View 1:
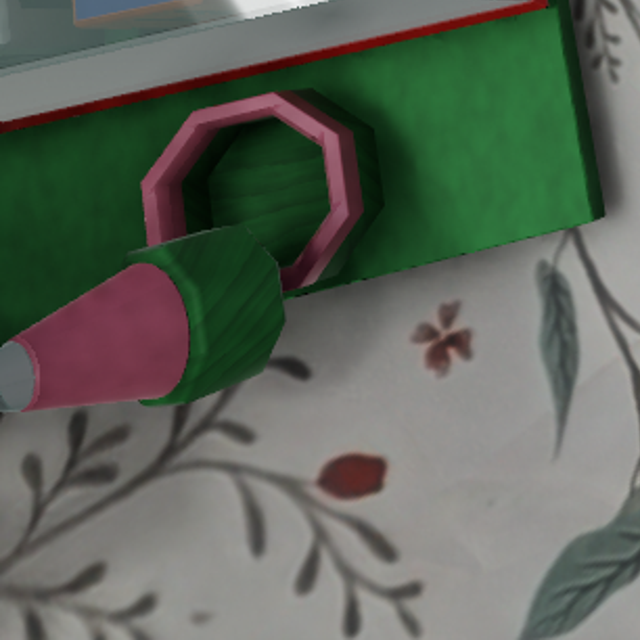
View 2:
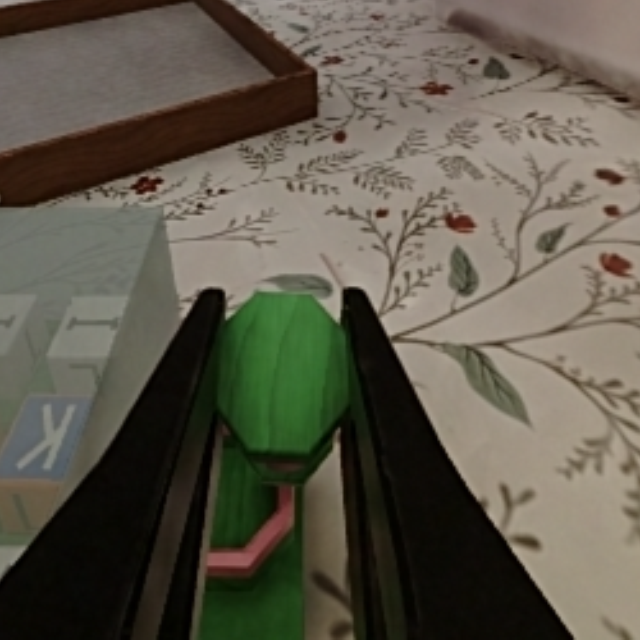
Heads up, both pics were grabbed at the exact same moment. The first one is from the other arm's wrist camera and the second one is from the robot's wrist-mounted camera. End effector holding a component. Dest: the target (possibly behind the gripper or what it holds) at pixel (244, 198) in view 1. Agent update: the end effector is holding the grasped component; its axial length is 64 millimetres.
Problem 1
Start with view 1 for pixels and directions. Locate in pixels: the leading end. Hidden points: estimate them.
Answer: (239, 298)
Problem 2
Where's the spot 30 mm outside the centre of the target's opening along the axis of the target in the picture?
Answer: (89, 232)
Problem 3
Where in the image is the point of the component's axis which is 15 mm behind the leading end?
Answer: (124, 338)
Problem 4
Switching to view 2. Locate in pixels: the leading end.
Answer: (285, 425)
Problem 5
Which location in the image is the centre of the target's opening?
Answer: (226, 479)
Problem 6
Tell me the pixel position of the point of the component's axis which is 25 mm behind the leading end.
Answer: (284, 408)
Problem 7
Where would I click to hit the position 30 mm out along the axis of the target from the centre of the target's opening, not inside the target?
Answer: (215, 396)
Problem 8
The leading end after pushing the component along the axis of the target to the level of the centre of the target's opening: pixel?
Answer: (287, 455)
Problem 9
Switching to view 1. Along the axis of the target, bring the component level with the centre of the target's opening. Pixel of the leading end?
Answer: (289, 281)
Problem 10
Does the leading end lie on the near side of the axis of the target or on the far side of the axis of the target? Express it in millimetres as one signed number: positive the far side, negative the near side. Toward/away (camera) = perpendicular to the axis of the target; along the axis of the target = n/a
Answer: -5
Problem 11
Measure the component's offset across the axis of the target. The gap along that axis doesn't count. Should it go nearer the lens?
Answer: No
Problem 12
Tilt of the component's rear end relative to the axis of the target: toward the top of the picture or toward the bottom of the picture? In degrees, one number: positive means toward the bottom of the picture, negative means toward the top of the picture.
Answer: 1
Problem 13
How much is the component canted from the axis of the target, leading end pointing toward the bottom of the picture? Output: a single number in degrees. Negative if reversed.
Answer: -1
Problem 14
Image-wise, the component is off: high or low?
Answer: Low
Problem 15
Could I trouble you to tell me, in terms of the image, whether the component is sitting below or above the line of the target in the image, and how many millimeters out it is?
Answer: Below, 15 mm
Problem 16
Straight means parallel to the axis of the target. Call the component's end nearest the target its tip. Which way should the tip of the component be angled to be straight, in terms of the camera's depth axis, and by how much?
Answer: Away from the camera, 25°
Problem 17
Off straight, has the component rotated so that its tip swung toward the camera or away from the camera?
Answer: Toward the camera
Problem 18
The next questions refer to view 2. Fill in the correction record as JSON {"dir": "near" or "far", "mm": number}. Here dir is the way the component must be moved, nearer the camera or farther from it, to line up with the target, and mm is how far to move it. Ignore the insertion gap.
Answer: {"dir": "near", "mm": 3}
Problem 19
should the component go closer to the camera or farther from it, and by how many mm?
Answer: closer to the camera, 3 mm
